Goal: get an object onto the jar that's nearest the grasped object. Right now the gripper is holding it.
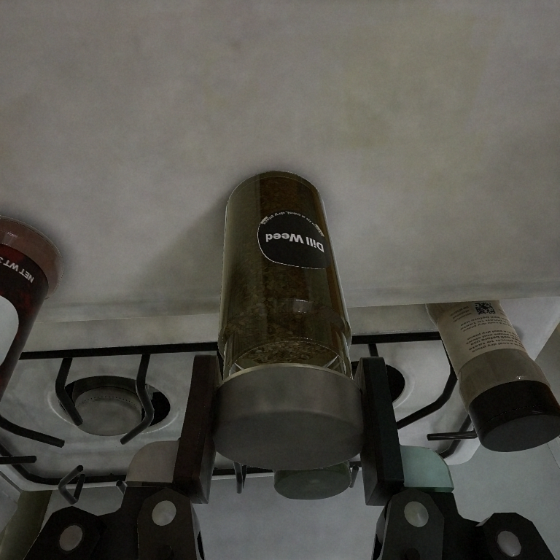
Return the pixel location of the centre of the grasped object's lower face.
(288, 400)
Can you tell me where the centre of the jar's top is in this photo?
(287, 378)
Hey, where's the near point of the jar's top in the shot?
(284, 337)
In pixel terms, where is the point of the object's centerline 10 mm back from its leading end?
(288, 432)
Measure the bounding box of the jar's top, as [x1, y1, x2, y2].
[223, 338, 351, 410]
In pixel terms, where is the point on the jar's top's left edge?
(223, 382)
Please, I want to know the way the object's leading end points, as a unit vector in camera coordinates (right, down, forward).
[0.01, -0.75, 0.66]
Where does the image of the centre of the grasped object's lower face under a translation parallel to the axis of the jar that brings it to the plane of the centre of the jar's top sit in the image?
(287, 385)
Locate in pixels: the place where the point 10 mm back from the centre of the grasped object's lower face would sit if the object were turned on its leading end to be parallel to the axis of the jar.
(290, 431)
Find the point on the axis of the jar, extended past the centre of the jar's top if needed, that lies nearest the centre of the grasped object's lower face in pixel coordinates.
(288, 393)
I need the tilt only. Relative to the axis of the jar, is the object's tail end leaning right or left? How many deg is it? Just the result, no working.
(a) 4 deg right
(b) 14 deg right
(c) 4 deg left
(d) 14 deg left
c
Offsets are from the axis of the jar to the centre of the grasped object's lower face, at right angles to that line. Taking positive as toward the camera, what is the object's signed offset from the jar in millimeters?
-4.2 mm
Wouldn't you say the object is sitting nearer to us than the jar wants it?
No
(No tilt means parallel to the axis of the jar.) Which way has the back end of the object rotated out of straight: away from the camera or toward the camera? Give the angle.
Away from the camera, 5°
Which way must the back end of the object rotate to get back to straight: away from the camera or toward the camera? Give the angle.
Toward the camera, 5°
